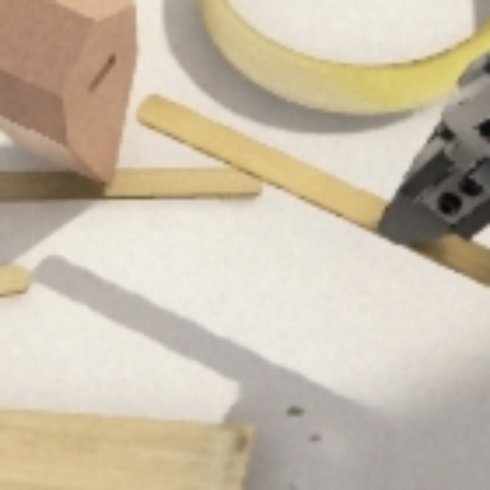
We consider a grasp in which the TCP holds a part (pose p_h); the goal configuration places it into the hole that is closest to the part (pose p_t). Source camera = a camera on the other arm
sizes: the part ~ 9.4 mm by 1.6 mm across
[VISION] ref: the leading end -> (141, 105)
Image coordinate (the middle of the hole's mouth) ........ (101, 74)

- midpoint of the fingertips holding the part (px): (389, 229)
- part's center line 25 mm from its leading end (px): (225, 144)
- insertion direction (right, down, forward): [-0.85, -0.45, 0.27]
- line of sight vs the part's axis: 70°
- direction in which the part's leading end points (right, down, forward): [-0.85, -0.45, 0.27]
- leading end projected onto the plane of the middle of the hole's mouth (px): (102, 87)
